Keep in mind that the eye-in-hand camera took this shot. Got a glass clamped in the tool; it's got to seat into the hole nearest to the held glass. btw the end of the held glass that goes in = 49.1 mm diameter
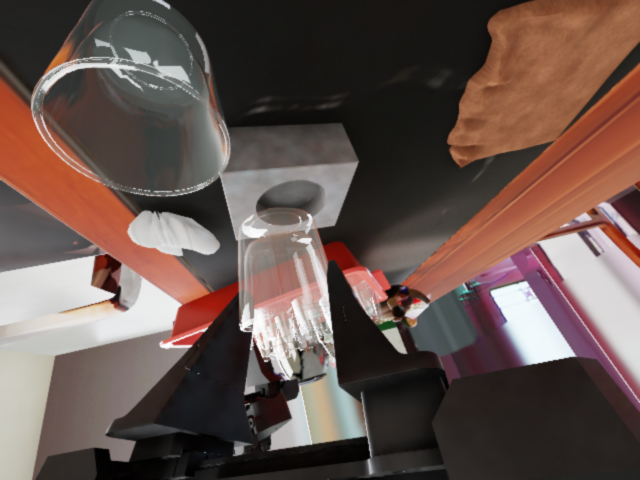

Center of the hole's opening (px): [292, 205]
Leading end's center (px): [275, 224]
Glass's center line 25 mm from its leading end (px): [282, 261]
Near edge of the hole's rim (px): [287, 181]
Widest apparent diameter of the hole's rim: 73 px
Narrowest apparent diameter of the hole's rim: 43 px
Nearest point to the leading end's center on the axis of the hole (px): [298, 229]
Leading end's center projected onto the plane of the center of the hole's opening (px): [270, 198]
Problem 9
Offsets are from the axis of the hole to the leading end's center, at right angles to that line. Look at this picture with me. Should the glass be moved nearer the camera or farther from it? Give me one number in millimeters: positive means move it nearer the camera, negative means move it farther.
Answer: -12.8 mm
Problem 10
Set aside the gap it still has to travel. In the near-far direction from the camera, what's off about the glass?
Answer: It's too near the camera.
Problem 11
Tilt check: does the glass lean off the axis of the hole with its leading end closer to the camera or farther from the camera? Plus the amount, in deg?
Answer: 5.1° closer
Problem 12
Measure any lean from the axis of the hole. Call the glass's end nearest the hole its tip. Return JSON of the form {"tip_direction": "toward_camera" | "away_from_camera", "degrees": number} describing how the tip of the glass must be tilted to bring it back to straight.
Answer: {"tip_direction": "away_from_camera", "degrees": 5.1}
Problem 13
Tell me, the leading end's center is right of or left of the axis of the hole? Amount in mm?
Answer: 13.4 mm left
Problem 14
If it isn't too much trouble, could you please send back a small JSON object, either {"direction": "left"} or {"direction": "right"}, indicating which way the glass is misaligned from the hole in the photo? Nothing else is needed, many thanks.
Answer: {"direction": "left"}
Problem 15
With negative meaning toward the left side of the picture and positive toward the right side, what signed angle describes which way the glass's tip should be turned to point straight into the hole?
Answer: -1.9°
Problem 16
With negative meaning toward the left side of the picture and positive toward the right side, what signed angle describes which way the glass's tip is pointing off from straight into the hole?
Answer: +1.9°
